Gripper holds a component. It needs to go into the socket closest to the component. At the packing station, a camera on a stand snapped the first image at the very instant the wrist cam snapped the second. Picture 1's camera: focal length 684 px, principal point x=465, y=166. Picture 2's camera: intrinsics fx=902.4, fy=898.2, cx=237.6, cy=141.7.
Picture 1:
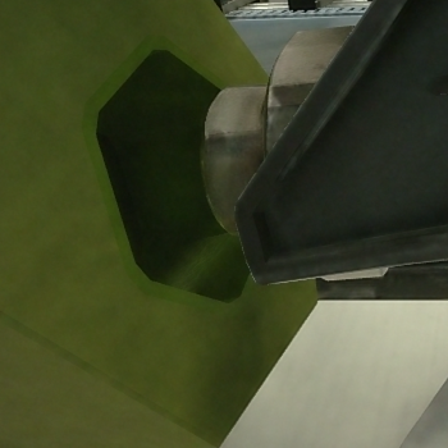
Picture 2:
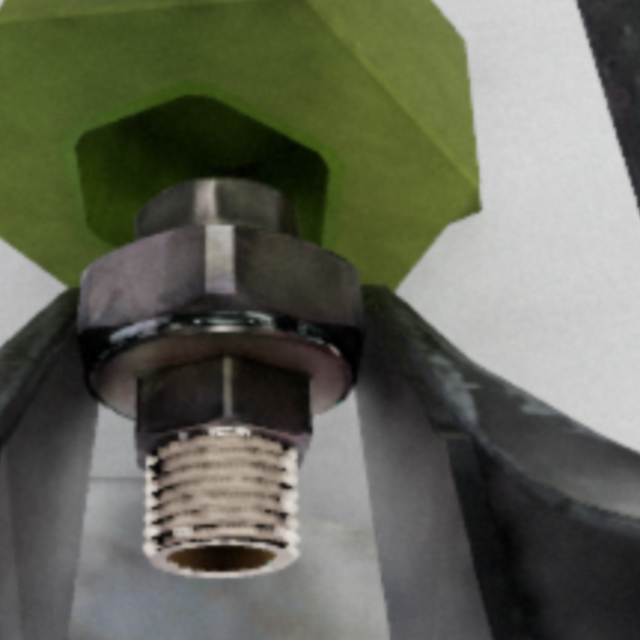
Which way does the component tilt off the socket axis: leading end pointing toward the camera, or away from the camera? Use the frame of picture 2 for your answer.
toward

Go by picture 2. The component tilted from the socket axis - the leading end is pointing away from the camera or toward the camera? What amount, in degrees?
toward, 8°

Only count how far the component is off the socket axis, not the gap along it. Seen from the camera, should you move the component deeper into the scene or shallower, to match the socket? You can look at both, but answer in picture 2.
Deeper

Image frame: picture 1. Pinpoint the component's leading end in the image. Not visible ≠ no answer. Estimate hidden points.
x=232, y=165

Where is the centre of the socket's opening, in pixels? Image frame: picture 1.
x=198, y=177

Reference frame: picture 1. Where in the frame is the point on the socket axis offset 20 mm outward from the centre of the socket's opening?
x=300, y=150

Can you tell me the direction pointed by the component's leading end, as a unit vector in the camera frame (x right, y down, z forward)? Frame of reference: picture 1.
[-0.99, 0.09, 0.08]

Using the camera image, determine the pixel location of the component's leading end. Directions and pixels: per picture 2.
x=220, y=220

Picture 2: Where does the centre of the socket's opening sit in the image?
x=202, y=199

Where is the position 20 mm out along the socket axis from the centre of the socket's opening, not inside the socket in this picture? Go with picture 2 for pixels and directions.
x=182, y=295

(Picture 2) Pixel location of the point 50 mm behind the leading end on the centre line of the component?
x=221, y=547

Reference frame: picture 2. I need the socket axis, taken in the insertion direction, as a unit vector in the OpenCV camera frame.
[0.12, -0.67, 0.73]

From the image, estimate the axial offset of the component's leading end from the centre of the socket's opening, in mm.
5 mm

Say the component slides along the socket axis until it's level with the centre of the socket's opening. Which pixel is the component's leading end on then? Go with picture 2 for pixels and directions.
x=224, y=199

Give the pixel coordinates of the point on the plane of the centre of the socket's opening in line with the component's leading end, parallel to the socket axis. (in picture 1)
x=209, y=171
